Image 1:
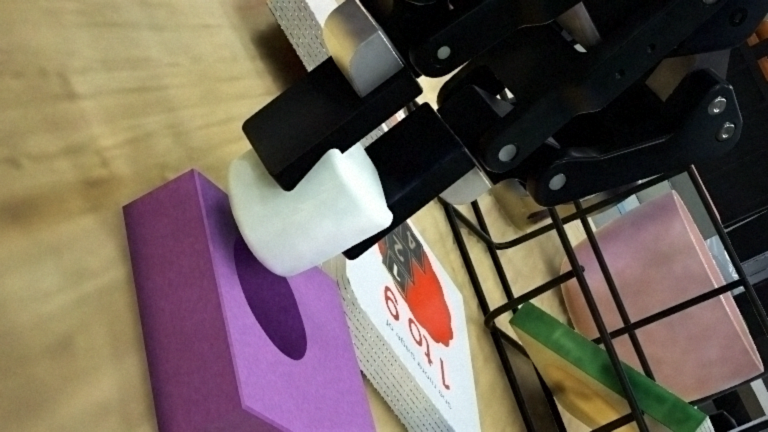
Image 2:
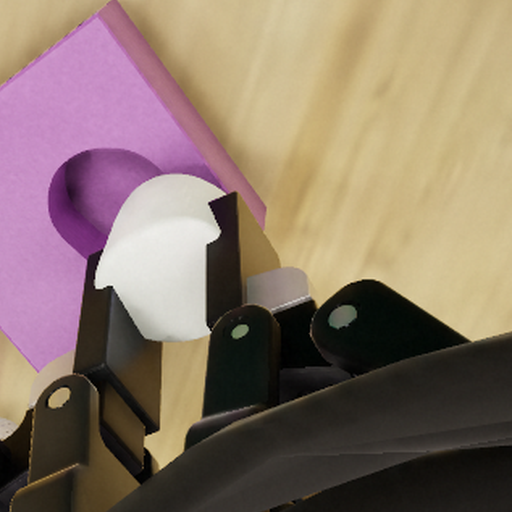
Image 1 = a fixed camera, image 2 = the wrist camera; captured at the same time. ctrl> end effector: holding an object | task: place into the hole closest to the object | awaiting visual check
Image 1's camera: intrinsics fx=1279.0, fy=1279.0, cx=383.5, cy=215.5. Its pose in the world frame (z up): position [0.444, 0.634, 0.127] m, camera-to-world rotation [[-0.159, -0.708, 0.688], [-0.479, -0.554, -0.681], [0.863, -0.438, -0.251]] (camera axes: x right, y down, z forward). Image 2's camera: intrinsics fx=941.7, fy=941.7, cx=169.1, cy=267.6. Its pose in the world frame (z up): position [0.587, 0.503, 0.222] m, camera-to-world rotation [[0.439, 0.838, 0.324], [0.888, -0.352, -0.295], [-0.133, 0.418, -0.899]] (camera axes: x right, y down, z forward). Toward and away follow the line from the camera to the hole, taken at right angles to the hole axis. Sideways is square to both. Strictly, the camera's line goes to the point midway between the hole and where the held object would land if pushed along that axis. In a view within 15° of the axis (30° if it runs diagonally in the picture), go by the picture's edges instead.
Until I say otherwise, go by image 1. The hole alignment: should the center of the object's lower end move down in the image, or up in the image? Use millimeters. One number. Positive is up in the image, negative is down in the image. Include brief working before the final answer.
Leading end at [253, 223], hole at [270, 296]
Gap along the axis ≈ 6.1 mm
Pushed straight in, it lands at [231, 234]
Its miss has a component of 72.6 px up in the image
Scale that way ≈ 4.3 px/mm
Offset = 72.6 / 4.3 = 16.9 mm
=> -16.9
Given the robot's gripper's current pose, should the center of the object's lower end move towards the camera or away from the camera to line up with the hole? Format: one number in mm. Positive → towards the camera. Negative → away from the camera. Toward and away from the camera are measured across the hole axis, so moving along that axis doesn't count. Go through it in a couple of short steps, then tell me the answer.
Image 1: leading end at [253, 223], hole at [270, 296]
Image 2: leading end at [186, 227], hole at [115, 208]
Let g be the gap along the axis, d the offset away from image 1's camera, and s the offset downward in image 1
s ≈ -16.9 mm
In image 1 it looks 4.2 mm out along the axis: 0.94 g + 0.35 d + 0.01 s = 4.2
In image 2 it looks -3.5 mm out along the axis: 0.41 g + 0.9 d + 0.14 s = -3.5
Solving: g = 6.2 mm, d = -4.1 mm
=> -4.1
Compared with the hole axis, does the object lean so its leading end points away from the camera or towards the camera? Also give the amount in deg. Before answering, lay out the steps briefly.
Leading end at [253, 223]
20 mm back along its center line: [328, 184]
If it were straight, that would be at [328, 184]
The difference has a component of 0.3 px away from the camera
At about 1.24 px/mm, that's 0.3 / 1.24 = 0.2 mm
Its rear end leans asin(0.2 / 20) = 1° that way, so its leading end points towards the camera
=> towards, 1 degree
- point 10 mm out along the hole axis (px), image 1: [306, 278]
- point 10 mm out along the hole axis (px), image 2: [107, 225]
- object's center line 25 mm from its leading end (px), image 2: [171, 275]
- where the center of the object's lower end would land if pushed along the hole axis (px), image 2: [189, 217]
